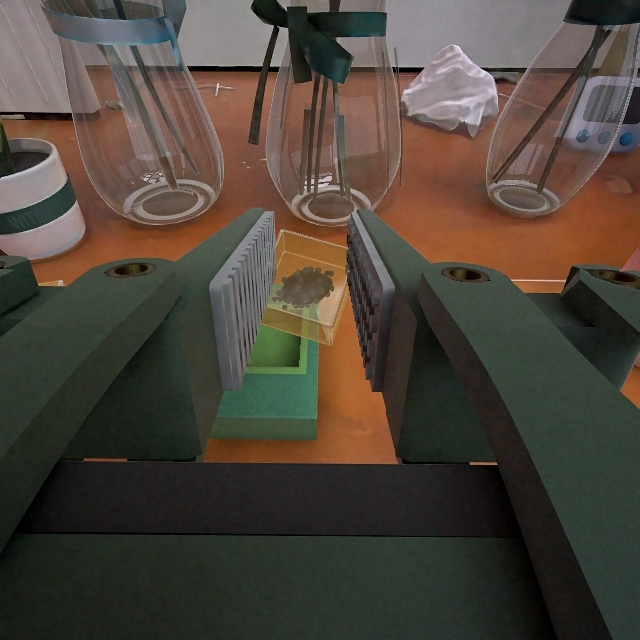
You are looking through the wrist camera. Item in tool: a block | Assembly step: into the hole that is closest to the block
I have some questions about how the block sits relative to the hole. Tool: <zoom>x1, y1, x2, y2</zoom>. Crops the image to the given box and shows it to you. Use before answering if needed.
<zoom>180, 200, 470, 490</zoom>
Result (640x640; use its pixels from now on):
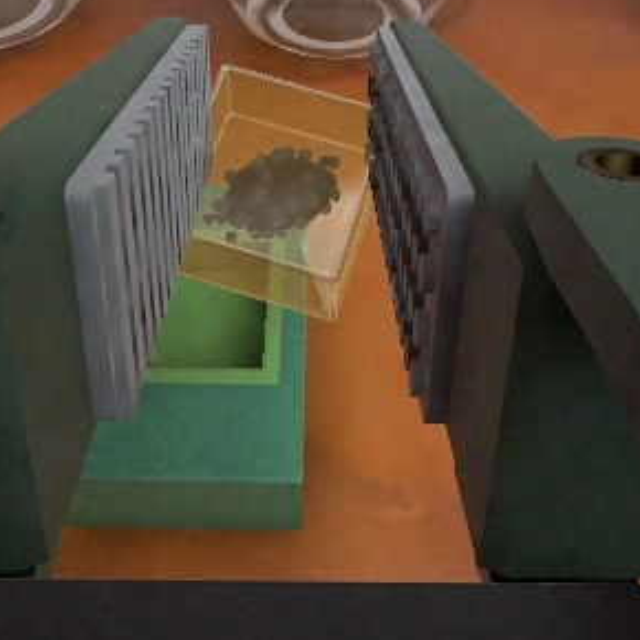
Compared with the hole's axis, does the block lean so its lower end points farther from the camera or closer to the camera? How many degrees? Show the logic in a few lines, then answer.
If it were straight, the block would be seen about 46° from end-on
It's seen about 26° from end-on
Its upper end leans 46 - 26 = 20° closer to the camera, so its lower end points farther from the camera
=> 20 degrees farther
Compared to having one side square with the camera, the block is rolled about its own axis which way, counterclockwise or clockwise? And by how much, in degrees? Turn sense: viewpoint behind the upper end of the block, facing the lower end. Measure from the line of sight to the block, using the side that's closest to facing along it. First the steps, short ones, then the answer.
Across its lower end, its midline runs from (196, 187) to (363, 237)
Square to the camera, that would run from (190, 216) to (367, 207)
So it's rolled about 22° clockwise
=> 22 degrees clockwise
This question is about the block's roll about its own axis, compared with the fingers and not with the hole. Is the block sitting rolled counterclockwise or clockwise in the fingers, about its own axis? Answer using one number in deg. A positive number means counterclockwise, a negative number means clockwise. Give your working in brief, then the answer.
Across its lower end, its midline runs from (196, 187) to (363, 237)
Square in the fingers, that would run from (190, 210) to (367, 213)
So it's rolled about 17° clockwise
=> -17
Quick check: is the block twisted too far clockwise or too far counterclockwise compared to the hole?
clockwise
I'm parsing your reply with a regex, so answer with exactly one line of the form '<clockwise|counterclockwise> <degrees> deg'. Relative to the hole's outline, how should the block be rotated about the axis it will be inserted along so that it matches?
counterclockwise 17 deg
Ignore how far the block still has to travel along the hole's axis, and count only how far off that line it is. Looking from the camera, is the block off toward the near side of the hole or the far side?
Near side
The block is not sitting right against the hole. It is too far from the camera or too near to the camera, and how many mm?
Too near to the camera, by 7.0 mm.
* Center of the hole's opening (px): (190, 300)
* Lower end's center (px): (278, 211)
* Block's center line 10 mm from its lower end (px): (277, 183)
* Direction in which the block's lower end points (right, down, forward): [-0.01, 0.38, 0.92]
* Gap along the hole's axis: 28.3 mm
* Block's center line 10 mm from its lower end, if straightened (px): (277, 165)
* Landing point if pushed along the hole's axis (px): (281, 318)
